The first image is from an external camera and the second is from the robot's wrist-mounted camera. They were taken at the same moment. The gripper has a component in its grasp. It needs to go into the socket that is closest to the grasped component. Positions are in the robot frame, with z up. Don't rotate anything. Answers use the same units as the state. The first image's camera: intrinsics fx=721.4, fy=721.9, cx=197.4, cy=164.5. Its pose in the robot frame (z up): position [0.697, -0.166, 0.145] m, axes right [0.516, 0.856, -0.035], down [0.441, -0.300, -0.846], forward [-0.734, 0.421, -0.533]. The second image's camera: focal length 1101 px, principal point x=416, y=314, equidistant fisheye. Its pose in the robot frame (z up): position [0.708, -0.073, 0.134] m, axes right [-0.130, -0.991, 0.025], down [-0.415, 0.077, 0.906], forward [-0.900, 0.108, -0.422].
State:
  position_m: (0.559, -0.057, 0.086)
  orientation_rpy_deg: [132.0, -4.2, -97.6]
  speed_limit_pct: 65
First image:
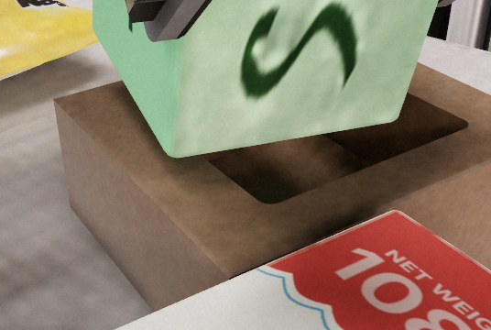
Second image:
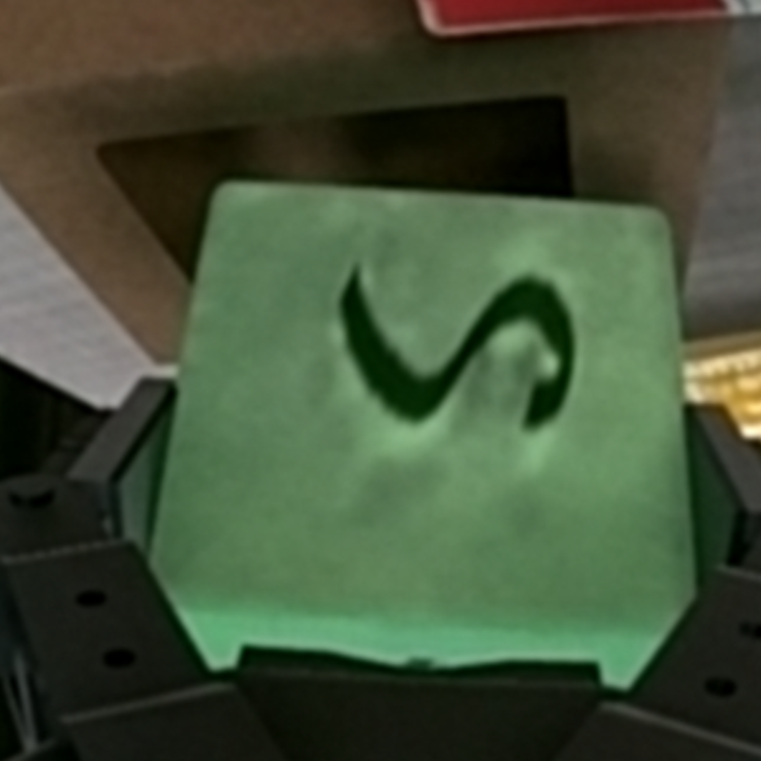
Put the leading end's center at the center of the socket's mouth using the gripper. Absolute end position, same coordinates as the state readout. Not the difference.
(0.575, -0.047, 0.077)
